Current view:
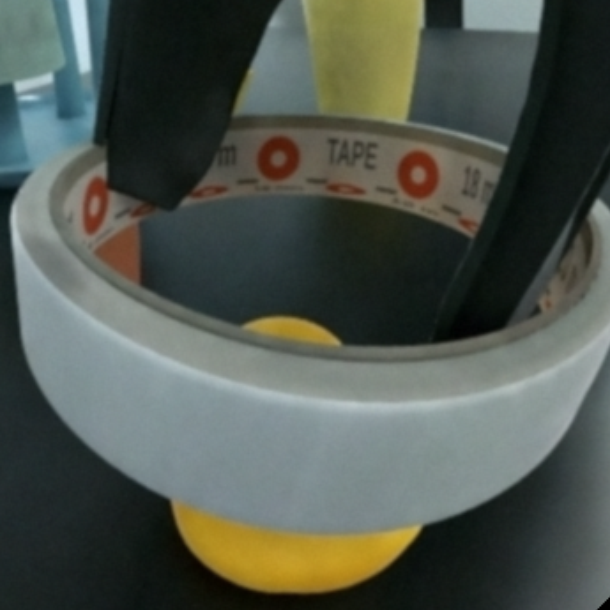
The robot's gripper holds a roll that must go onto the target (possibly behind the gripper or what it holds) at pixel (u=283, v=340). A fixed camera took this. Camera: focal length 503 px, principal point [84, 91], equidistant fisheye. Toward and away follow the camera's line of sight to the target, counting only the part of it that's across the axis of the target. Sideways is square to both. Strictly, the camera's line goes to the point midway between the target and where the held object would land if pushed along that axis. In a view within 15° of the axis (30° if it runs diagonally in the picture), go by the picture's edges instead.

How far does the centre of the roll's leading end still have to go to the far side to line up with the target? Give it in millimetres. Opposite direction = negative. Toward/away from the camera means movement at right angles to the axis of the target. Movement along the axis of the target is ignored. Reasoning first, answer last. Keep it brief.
Lower end at [315, 286], target at [283, 340]
Gap along the axis ≈ 6.7 mm
Pushed straight on, it lands at [311, 319]
Its miss has a component of 23.0 px to the far side
Scale that way ≈ 3.96 px/mm
Offset = 23.0 / 3.96 = 5.8 mm
Answer: -5.8
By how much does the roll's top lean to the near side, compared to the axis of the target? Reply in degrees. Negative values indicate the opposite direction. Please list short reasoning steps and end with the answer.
If it were straight, the roll would be seen about 55° from end-on
It's seen about 59° from end-on
Its top leans 59 - 55 = 4° to the far side, so its lower end points to the near side
Answer: -4
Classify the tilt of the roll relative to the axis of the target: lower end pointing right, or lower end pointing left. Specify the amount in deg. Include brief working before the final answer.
Lower end at [315, 286]
10 mm back along its center line: [325, 228]
If it were straight, that would be at [321, 230]
The difference has a component of 3.7 px right
At about 6.55 px/mm, that's 3.7 / 6.55 = 0.6 mm
Its top leans asin(0.6 / 10) = 3° that way, so its lower end points left
Answer: 3° left
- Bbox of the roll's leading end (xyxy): [23, 187, 585, 538]
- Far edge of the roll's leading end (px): [318, 188]
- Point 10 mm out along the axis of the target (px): [289, 289]
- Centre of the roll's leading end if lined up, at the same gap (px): [287, 306]
